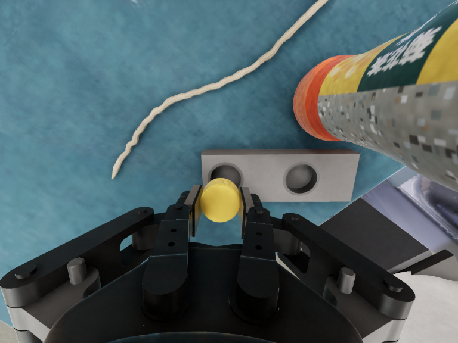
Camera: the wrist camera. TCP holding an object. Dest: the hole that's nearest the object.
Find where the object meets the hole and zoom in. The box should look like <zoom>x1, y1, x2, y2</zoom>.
<zoom>170, 140, 270, 240</zoom>
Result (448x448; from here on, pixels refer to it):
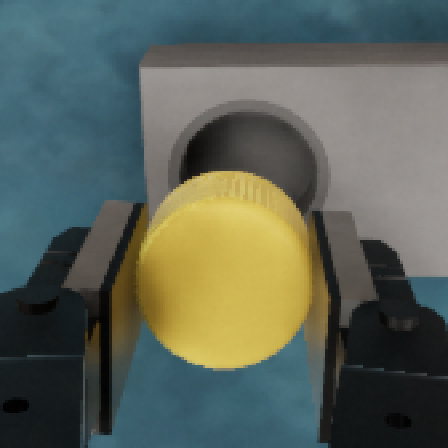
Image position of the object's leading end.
(227, 251)
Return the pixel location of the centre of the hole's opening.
(248, 177)
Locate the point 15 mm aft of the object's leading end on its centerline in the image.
(225, 276)
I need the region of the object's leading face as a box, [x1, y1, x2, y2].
[146, 171, 309, 328]
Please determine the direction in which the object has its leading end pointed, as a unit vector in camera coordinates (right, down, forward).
[-0.01, -0.15, 0.99]
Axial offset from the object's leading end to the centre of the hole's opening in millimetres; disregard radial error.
37.8 mm
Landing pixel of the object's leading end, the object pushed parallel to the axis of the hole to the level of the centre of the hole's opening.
(237, 175)
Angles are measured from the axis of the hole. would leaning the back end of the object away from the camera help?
yes
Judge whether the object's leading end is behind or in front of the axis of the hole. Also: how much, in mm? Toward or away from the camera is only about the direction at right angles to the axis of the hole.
0.2 mm in front
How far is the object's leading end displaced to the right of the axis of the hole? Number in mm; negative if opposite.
-2.4
